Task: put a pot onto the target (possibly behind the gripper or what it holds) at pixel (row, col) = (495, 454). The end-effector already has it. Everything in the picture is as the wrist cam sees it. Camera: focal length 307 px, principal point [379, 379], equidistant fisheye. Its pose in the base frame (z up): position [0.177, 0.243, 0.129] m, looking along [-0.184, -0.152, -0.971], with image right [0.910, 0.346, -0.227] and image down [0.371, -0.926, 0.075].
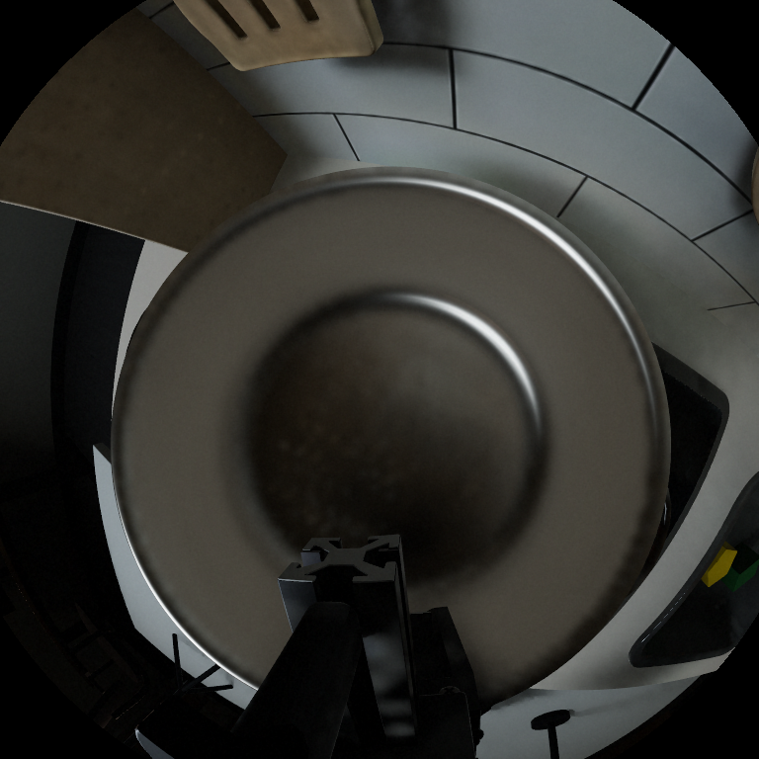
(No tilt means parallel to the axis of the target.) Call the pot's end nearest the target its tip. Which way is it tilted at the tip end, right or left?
left
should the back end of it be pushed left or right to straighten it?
left
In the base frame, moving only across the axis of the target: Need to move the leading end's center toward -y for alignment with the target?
yes
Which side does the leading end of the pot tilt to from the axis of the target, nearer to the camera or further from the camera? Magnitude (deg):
further, 17°
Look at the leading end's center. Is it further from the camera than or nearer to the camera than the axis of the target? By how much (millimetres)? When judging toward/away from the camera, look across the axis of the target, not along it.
nearer, 27 mm
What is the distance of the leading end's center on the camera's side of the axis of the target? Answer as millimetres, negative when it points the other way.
27
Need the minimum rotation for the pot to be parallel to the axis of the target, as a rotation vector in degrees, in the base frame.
[17, 0, 0]
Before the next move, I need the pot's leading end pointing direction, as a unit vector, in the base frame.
[-0.01, -0.30, -0.95]
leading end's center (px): [385, 446]
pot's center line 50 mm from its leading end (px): [357, 450]
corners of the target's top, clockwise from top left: [267, 222], [724, 412], [566, 657], [196, 508]
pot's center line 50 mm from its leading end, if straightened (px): [324, 524]
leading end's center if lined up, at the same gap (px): [453, 534]
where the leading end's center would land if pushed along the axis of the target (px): [400, 425]
